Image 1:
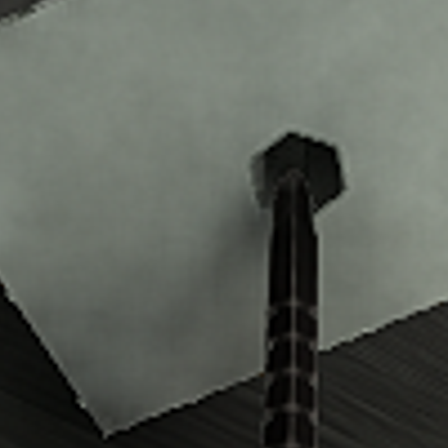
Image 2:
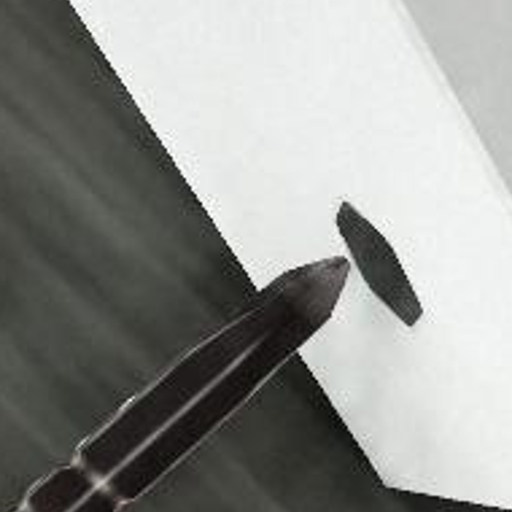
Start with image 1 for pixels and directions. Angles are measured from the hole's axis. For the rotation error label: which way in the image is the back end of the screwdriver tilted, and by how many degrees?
Left, 2°
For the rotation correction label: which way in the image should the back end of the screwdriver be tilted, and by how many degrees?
Right, 2°
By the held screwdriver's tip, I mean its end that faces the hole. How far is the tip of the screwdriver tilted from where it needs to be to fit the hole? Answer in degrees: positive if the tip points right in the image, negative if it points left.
+2°
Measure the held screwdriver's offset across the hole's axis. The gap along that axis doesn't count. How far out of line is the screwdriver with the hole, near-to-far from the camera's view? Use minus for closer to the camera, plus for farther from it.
-1.6 mm
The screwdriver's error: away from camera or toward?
Toward the camera.
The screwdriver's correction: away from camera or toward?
Away from the camera.
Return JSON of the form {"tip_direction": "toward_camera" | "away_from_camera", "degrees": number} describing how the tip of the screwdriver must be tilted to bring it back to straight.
{"tip_direction": "away_from_camera", "degrees": 13}
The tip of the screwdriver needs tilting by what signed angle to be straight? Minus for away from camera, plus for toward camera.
-13°
